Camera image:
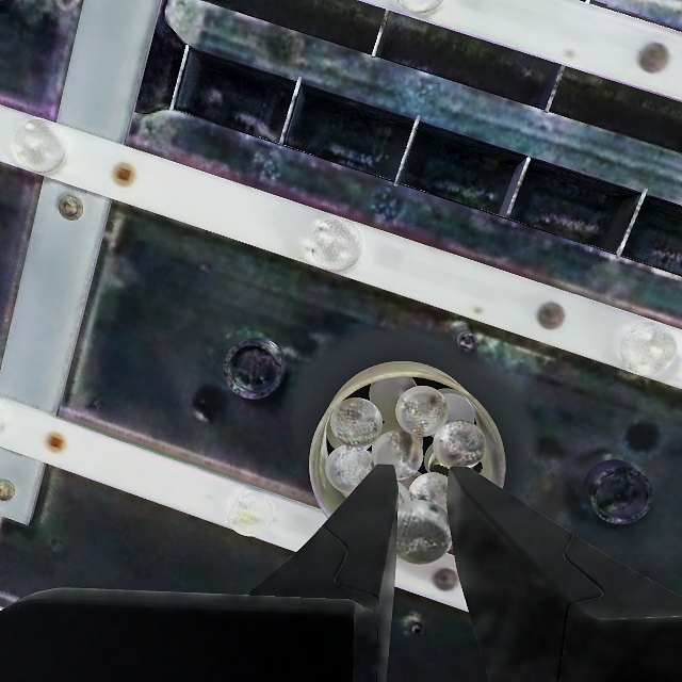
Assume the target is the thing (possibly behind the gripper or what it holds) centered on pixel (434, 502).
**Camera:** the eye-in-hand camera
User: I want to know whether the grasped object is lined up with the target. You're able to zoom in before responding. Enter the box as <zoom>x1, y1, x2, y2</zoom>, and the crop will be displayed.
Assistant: <zoom>320, 390, 530, 600</zoom>
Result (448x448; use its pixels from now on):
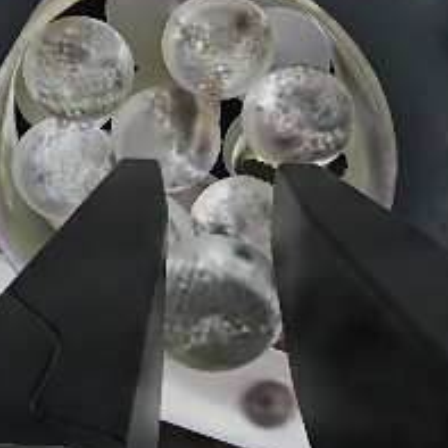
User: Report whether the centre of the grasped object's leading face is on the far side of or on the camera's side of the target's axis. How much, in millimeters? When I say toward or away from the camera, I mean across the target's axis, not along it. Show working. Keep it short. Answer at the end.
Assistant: Leading end at [211, 298], target at [245, 239]
Gap along the axis ≈ 34.6 mm
Pushed straight on, it lands at [189, 169]
Its miss has a component of 78.7 px towards the camera
Scale that way ≈ 6.79 px/mm
Offset = 78.7 / 6.79 = 11.6 mm
Answer: camera's side, 11.6 mm
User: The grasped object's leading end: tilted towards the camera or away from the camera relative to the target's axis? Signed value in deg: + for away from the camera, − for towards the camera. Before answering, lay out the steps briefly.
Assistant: If it were straight, the grasped object would be seen about 29° from end-on
It's seen about 34° from end-on
Its back end leans 34 - 29 = 5° away from the camera, so its leading end points towards the camera
Answer: -5
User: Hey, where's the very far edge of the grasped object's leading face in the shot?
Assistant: [225, 362]
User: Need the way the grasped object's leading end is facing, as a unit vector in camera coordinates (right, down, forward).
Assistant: [0.07, -0.22, 0.97]
